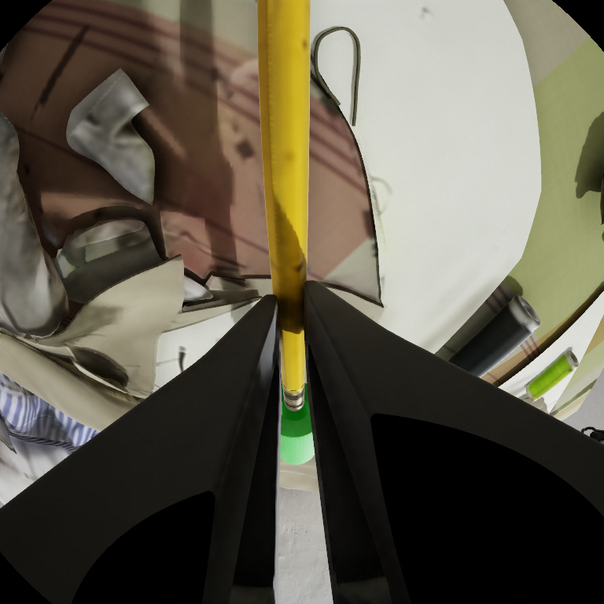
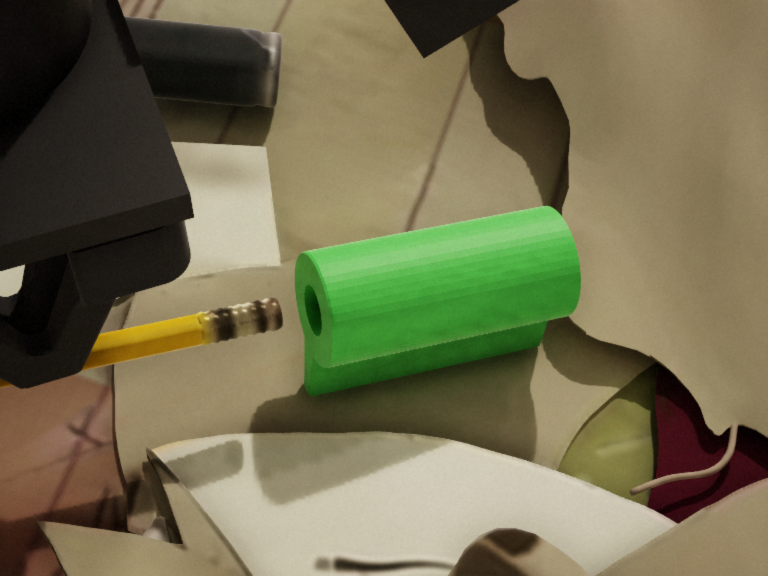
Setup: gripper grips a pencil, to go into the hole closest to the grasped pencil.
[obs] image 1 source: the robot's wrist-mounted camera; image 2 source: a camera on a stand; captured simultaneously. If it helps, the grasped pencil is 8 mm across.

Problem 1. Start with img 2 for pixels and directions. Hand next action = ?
It's lined up and straight, so guide it straight in.
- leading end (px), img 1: (294, 403)
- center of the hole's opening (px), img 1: (294, 407)
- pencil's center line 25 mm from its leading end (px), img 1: (292, 373)
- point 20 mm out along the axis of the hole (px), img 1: (293, 387)
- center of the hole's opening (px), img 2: (312, 310)
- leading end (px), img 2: (278, 312)
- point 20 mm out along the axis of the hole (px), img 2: (230, 326)
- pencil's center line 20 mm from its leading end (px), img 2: (194, 330)
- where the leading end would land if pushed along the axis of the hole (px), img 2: (313, 305)
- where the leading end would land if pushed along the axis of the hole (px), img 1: (294, 411)
